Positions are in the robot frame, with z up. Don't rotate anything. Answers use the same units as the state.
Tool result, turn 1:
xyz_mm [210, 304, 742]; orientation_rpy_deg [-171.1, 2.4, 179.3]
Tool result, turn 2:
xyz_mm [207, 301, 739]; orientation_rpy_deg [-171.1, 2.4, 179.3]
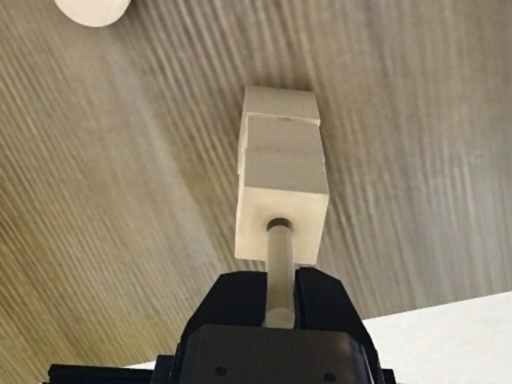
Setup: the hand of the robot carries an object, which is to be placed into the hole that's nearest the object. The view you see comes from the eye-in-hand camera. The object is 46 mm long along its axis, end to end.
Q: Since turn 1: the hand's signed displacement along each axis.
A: [-3, -3, -3]
